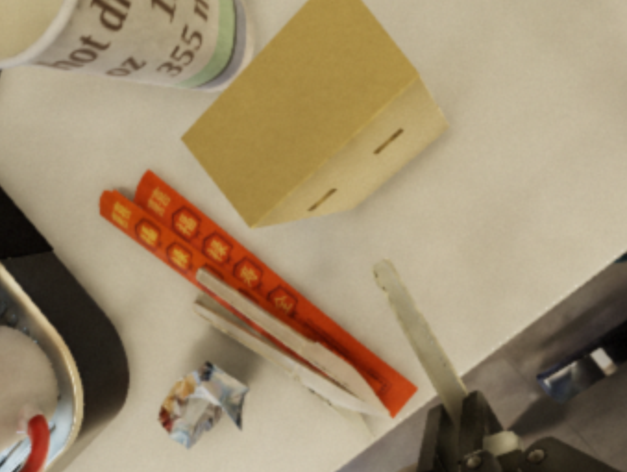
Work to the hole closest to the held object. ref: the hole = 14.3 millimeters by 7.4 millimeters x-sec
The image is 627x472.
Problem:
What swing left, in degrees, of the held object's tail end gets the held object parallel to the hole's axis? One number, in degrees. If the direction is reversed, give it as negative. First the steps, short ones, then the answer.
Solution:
Leading end at [378, 262]
50 mm back along its center line: [440, 372]
If it were straight, that would be at [455, 362]
The difference has a component of 17.9 px left
At about 2.54 px/mm, that's 17.9 / 2.54 = 7.0 mm
Its tail end leans asin(7.0 / 50) = 8° that way, so its leading end points right
Final answer: -8
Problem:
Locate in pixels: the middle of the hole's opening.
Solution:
[322, 199]
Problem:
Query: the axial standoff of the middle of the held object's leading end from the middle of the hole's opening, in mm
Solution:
34.1 mm
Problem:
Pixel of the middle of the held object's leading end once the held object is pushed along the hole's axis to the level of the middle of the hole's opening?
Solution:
[325, 194]
